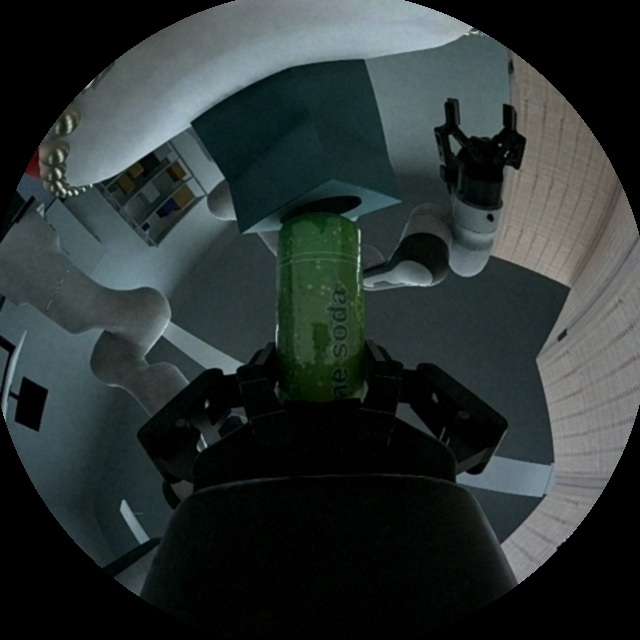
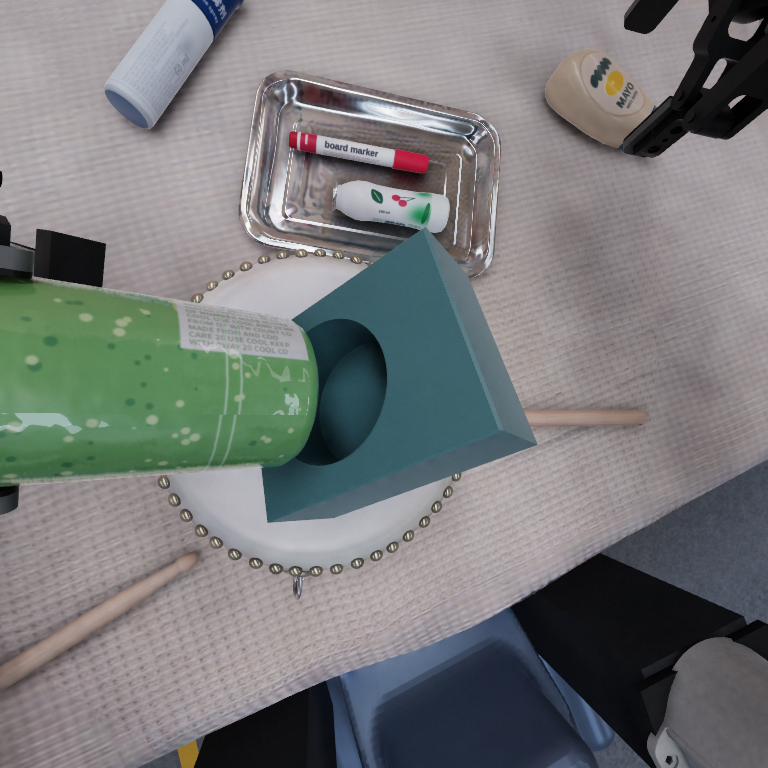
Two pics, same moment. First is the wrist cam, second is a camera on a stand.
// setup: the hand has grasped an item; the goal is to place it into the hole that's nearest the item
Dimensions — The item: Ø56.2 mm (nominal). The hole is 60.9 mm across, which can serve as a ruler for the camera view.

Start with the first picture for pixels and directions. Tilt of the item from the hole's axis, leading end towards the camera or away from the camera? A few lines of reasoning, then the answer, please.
If it were straight, the item would be seen about 80° from end-on
It's seen about 64° from end-on
Its rear end leans 80 - 64 = 16° towards the camera, so its leading end points away from the camera
Answer: Away
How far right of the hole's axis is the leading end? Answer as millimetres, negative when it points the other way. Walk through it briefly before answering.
Leading end at (319, 228), hole at (321, 211)
Gap along the axis ≈ 12.4 mm
Pushed straight in, it lands at (314, 211)
Its miss has a component of 6.5 px left
Scale that way ≈ 1.42 px/mm
Offset = 6.5 / 1.42 = 4.6 mm
Answer: -4.6
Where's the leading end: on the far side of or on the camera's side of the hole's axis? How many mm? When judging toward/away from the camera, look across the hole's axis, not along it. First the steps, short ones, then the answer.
The first picture: leading end at (319, 228), hole at (321, 211)
The second picture: leading end at (291, 391), hole at (324, 389)
Let g be the gap along the axis, d the offset away from the first picture's camera, and s the offset to the right in the first picture
s ≈ -4.6 mm
In the first picture it looks 11.0 mm out along the axis: 0.97 g + 0.24 d = 11.0
In the second picture it looks 11.6 mm out along the axis: 0.7 g - 0.72 d + 0.01 s = 11.6
Solving: g = 12.4 mm, d = -4.2 mm
Answer: Camera's side, 4.2 mm
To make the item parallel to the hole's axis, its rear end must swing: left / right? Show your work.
Leading end at (319, 228)
50 mm back along its center line: (319, 299)
If it were straight, that would be at (337, 296)
The difference has a component of 16.5 px left
At about 1.48 px/mm, that's 16.5 / 1.48 = 11.1 mm
Its rear end leans asin(11.1 / 50) = 13° that way, so its leading end points right
Answer: Right
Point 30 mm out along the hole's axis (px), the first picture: (332, 250)
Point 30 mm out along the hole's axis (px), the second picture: (266, 371)
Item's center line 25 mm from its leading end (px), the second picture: (225, 388)
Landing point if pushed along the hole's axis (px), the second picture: (313, 398)
